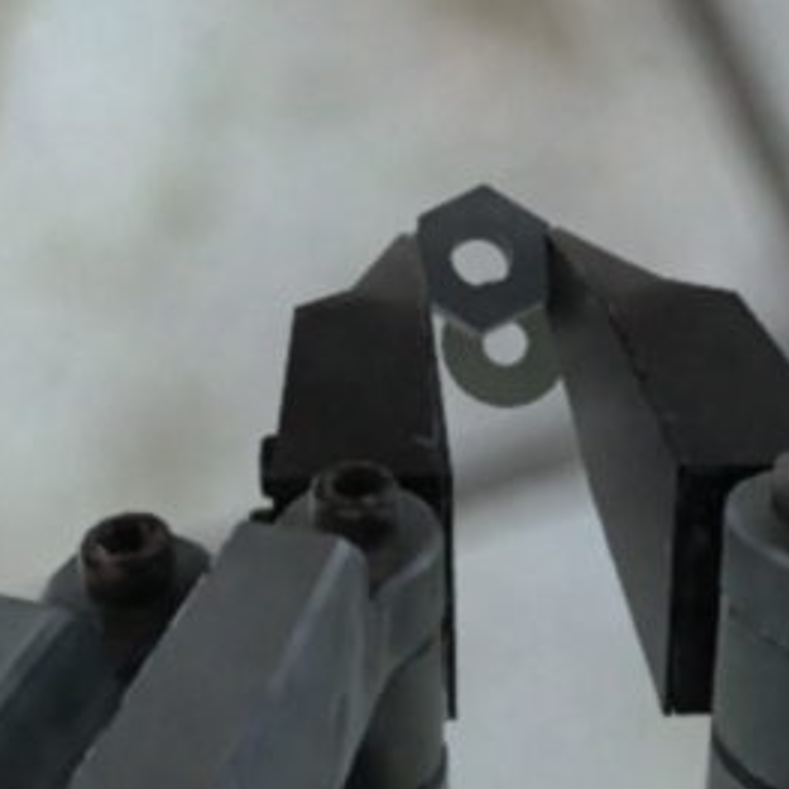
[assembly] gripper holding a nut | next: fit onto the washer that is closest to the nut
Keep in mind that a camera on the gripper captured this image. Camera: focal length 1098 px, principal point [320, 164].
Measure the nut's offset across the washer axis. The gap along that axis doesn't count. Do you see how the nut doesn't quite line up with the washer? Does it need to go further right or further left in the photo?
It needs to go further right.
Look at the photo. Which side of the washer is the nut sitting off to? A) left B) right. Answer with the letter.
A
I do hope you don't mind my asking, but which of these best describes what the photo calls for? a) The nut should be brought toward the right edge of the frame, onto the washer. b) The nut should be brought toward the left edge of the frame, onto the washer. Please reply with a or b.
a
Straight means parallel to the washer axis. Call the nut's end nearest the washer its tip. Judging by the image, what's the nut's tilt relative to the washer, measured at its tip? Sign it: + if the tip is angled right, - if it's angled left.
-7.7°
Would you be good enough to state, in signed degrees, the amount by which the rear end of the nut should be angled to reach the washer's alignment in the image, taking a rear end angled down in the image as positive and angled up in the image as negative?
+8.8°
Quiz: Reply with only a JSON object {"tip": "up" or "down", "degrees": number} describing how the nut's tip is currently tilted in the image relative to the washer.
{"tip": "down", "degrees": 8.8}
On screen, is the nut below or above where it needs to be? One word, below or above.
above
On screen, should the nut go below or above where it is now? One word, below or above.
below
